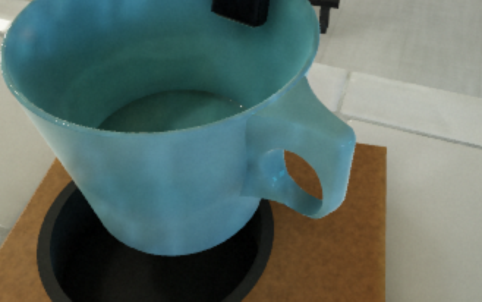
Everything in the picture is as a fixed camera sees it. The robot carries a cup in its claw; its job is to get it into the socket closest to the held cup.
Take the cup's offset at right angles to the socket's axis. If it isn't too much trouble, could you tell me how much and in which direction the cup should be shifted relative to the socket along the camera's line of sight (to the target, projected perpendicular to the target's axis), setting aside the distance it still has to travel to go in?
15 mm toward the camera
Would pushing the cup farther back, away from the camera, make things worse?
Yes
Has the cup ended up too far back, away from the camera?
Yes
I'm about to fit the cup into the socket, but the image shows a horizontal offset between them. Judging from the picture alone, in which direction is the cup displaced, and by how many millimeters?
Right, 9 mm.
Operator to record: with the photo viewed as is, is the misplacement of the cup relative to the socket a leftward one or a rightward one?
Rightward
